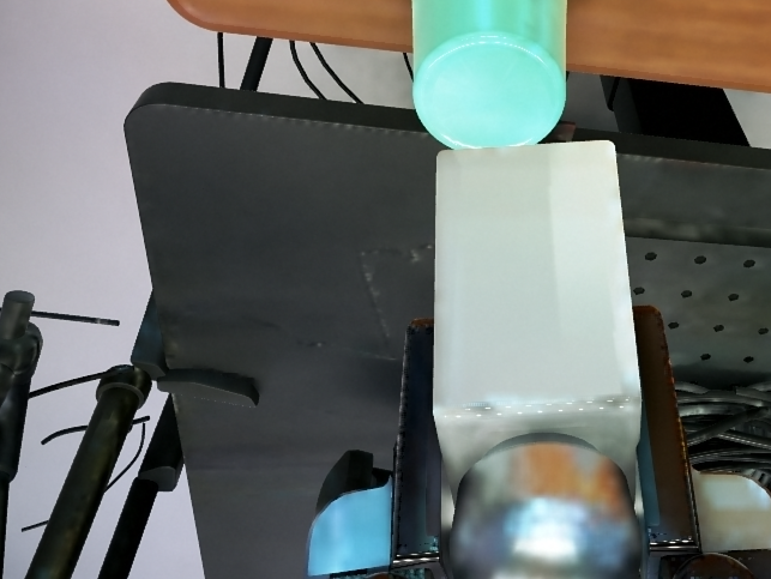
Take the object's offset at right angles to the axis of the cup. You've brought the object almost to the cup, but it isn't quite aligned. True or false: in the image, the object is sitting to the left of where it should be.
False
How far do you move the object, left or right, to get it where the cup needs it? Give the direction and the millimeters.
8.3 mm left
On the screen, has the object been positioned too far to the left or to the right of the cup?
It has been positioned too far to the right.
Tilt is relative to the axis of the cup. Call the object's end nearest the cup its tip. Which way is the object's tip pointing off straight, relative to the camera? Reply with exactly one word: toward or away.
away
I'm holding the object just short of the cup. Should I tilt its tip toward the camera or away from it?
Toward the camera.
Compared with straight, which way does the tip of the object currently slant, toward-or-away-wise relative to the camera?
Away from the camera
